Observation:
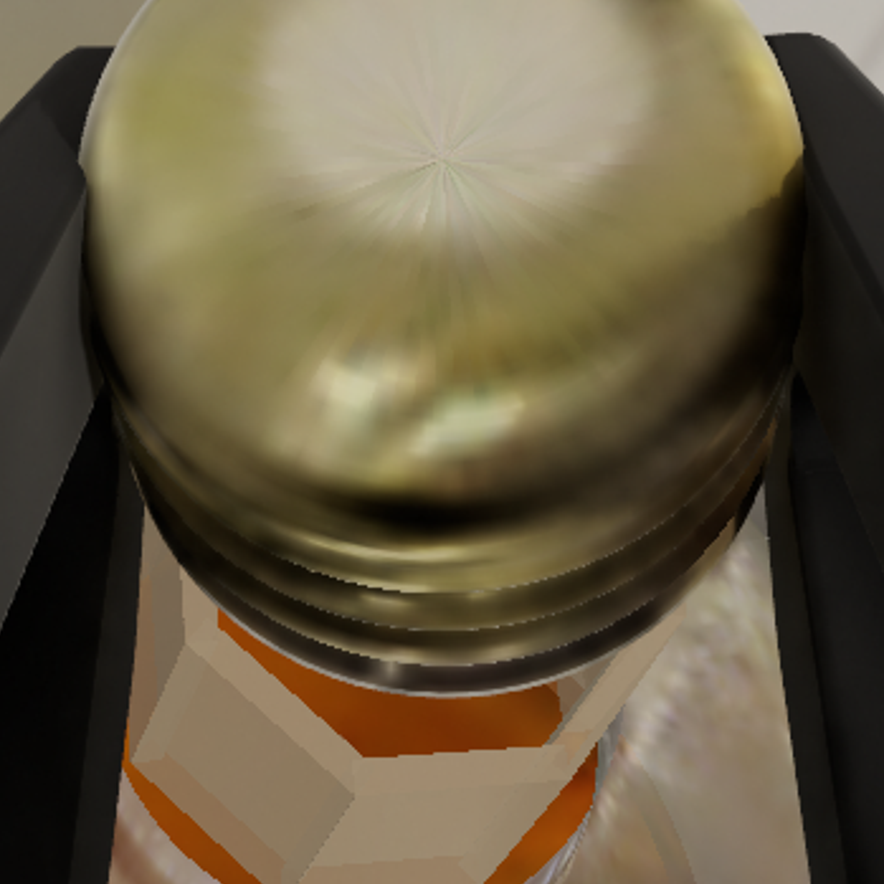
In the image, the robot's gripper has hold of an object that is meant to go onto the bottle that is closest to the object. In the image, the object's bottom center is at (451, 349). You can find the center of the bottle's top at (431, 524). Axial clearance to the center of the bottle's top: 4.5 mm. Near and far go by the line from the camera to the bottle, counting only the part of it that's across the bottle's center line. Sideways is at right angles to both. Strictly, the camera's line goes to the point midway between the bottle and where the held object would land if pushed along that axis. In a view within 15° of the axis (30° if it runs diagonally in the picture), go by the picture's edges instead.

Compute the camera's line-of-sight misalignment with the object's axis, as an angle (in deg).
20.6°
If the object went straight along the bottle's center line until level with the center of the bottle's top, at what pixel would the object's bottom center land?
(427, 394)
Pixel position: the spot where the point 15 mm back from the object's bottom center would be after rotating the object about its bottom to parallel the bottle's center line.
(544, 178)
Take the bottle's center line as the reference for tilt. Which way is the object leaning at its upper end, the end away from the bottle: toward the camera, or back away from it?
Toward the camera
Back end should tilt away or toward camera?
away
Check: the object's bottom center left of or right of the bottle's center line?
Left
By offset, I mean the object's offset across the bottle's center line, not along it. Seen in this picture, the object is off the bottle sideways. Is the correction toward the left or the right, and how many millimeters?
Toward the right, 2.9 mm
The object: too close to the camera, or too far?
Too far
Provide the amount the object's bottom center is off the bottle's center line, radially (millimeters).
5.9 mm
